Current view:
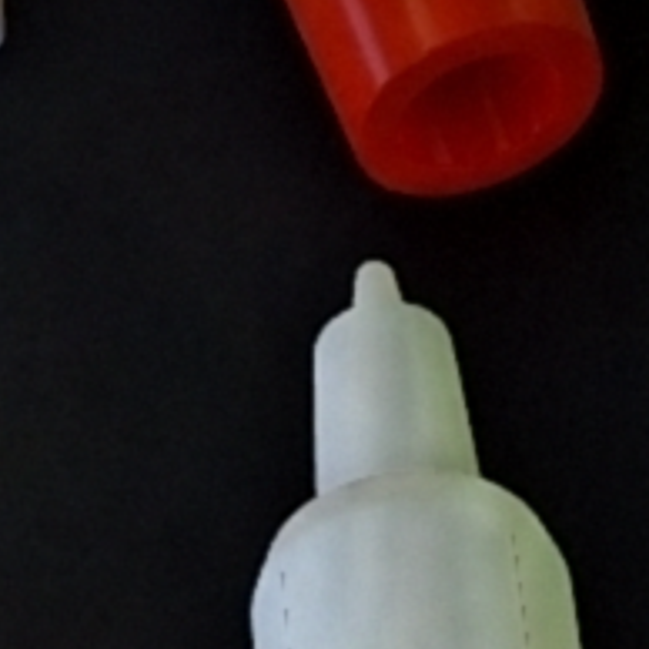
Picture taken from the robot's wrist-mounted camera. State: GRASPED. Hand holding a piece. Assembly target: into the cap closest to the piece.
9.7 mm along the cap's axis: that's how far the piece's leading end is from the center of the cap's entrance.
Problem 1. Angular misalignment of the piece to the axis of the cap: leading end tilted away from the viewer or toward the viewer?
Away

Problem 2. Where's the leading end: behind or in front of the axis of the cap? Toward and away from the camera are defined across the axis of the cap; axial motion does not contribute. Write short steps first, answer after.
Leading end at (374, 270), cap at (480, 113)
Gap along the axis ≈ 9.7 mm
Pushed straight in, it lands at (325, 138)
Its miss has a component of 35.4 px toward the viewer
Scale that way ≈ 9.59 px/mm
Offset = 35.4 / 9.59 = 3.7 mm
Answer: In front

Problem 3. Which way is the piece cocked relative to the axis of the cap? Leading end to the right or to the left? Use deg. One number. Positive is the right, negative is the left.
10
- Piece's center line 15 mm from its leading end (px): (395, 463)
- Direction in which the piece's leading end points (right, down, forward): [-0.10, -0.87, 0.49]
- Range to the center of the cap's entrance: 20.8 cm
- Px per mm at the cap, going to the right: 16.4
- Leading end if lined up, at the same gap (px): (531, 243)
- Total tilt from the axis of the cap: 16°
